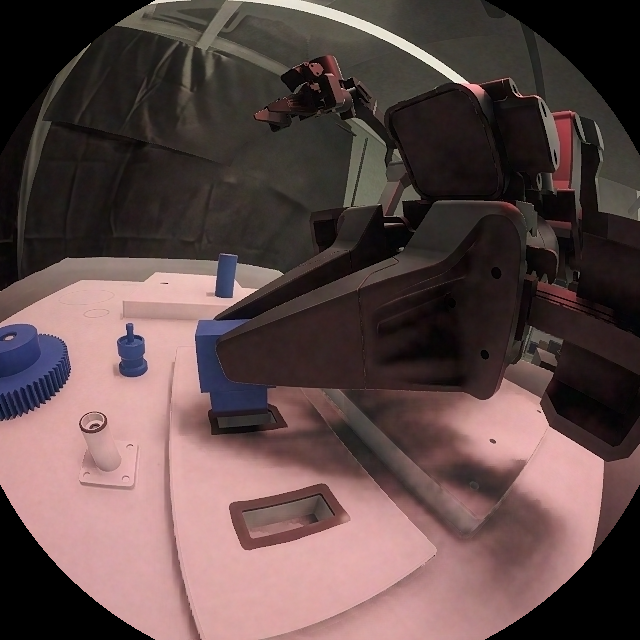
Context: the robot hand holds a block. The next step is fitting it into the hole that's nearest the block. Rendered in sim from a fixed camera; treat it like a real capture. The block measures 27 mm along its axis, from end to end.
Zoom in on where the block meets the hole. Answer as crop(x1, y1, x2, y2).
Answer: crop(160, 310, 310, 460)
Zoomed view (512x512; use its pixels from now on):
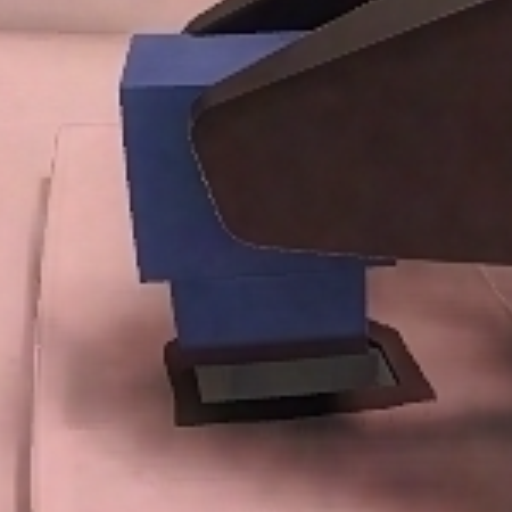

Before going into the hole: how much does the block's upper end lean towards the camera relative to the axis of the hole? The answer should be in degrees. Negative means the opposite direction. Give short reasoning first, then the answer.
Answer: If it were straight, the block would be seen about 53° from end-on
It's seen about 53° from end-on
Its upper end leans 53 - 53 = 0°
So: 0

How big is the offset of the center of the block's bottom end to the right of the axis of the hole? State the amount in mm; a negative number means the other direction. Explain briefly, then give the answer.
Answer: Leading end at (271,334), hole at (292,360)
Gap along the axis ≈ 3.2 mm
Pushed straight in, it lands at (270,361)
Its miss has a component of 21.2 px to the left
Scale that way ≈ 10.64 px/mm
Offset = 21.2 / 10.64 = 2.0 mm
So: -2.0

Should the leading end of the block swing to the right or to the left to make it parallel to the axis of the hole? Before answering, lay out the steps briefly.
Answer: Leading end at (271,334)
20 mm back along its center line: (259,135)
If it were straight, that would be at (281,135)
The difference has a component of 22.1 px to the left
At about 12.26 px/mm, that's 22.1 / 12.26 = 1.8 mm
Its upper end leans asin(1.8 / 20) = 5° that way, so its leading end points to the right
So: Left
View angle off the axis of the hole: 51°
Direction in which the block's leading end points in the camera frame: [-0.09, 0.95, 0.29]
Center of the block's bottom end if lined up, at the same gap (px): (293,333)
